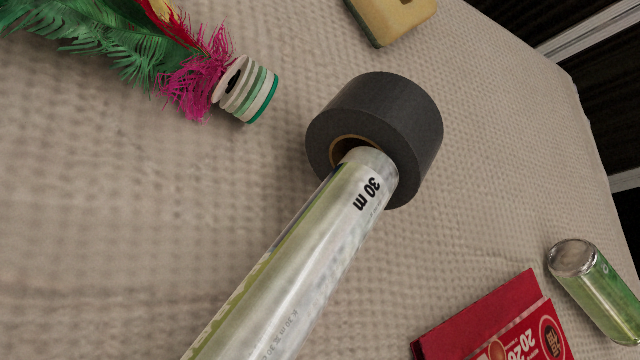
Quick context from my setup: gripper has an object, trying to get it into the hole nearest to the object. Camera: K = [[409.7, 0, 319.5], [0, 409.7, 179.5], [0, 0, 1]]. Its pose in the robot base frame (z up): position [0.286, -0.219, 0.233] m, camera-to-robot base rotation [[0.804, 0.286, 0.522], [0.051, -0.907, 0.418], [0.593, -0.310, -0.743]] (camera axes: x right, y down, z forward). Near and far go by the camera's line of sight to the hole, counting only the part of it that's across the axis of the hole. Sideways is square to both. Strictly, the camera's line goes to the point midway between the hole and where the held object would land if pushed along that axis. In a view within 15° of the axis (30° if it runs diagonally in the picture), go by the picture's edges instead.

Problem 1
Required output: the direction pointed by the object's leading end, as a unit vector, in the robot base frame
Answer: [0.55, 0.83, 0.00]
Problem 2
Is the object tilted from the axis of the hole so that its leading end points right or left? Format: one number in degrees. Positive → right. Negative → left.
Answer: 1
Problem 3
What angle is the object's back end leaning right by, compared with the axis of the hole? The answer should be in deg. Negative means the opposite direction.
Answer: -1
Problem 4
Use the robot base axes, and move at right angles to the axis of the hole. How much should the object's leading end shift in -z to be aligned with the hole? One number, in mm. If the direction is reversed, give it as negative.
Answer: 6
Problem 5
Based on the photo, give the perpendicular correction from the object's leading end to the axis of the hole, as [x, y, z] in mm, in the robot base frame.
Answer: [-5.9, 3.8, -6.1]
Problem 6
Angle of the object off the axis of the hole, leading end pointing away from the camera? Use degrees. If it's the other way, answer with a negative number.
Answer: 0
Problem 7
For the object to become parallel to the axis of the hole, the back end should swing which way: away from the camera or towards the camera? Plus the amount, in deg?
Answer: 0 deg
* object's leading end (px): x=371, y=169
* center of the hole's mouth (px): x=359, y=163
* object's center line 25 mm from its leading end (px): x=354, y=194
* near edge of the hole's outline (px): x=371, y=144
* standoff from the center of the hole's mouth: 2 mm
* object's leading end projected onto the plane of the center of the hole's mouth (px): x=372, y=168
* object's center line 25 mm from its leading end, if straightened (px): x=354, y=195
